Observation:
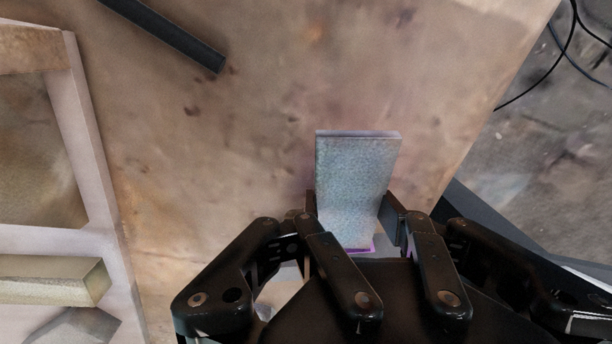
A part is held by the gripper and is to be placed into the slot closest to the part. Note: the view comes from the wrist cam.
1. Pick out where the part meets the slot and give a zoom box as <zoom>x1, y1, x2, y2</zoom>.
<zoom>260, 100, 440, 280</zoom>
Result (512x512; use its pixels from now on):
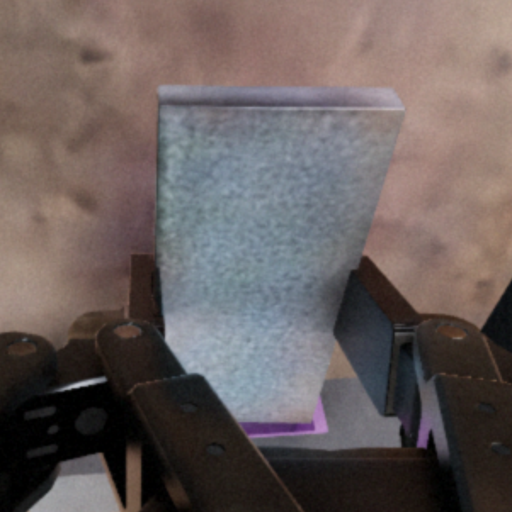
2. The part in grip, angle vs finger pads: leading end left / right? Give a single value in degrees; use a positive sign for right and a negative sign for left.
0
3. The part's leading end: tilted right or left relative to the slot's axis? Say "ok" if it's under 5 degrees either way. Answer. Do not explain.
ok
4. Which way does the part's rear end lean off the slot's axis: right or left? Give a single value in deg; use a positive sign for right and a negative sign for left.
+1
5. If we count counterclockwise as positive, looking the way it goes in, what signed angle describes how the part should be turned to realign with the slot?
2°
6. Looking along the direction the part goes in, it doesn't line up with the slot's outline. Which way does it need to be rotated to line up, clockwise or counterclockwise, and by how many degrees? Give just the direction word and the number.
counterclockwise 2
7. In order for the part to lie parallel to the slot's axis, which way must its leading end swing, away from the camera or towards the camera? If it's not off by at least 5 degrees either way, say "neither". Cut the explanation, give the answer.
away
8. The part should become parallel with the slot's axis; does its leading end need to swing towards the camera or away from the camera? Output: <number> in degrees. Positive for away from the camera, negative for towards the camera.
+12
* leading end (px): (229, 411)
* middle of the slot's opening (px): (229, 418)
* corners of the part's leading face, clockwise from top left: (150, 399), (305, 399), (311, 423), (150, 423)
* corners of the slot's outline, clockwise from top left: (145, 406), (307, 395), (315, 430), (148, 442)
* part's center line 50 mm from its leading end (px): (248, 298)
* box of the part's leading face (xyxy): [150, 399, 311, 423]
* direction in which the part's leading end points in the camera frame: [0.00, 0.76, 0.65]
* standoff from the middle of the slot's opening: 0.006 m
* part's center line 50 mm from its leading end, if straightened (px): (241, 331)
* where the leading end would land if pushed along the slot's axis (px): (228, 418)
